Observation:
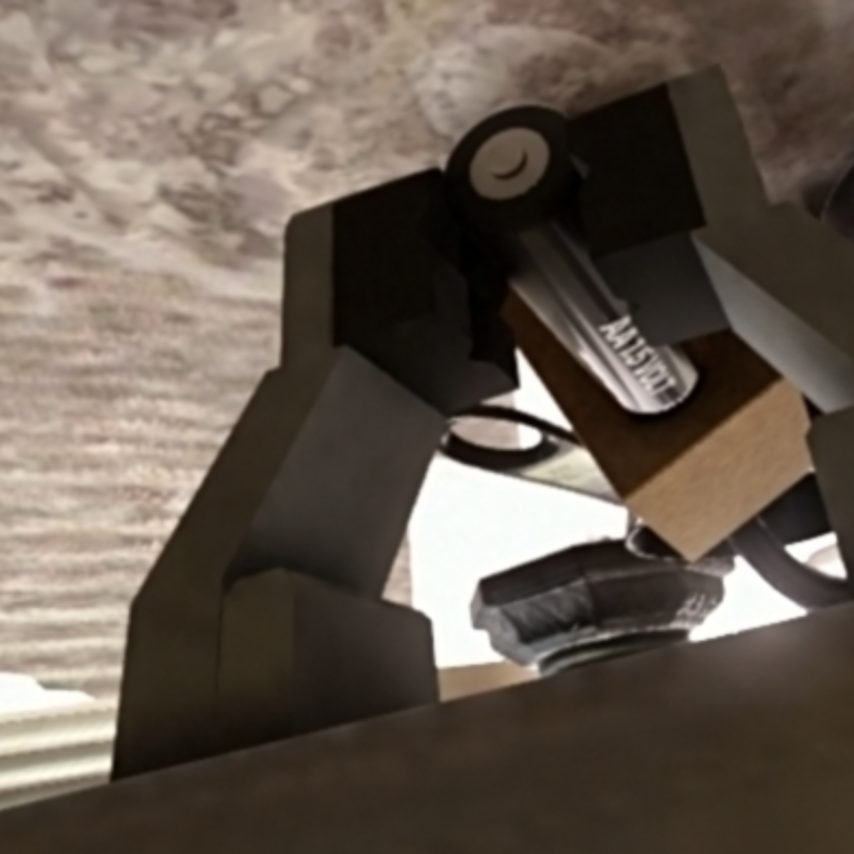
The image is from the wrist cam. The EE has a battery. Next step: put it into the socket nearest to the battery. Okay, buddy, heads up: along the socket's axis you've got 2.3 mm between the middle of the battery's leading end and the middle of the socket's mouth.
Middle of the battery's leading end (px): [651, 364]
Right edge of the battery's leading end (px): [702, 358]
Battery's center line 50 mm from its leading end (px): [506, 160]
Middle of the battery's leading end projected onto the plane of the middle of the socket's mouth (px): [656, 370]

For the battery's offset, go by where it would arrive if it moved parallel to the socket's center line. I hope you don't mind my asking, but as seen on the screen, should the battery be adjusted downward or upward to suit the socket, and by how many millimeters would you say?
Upward, 1.4 mm

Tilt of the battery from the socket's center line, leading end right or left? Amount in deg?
Right, 1°
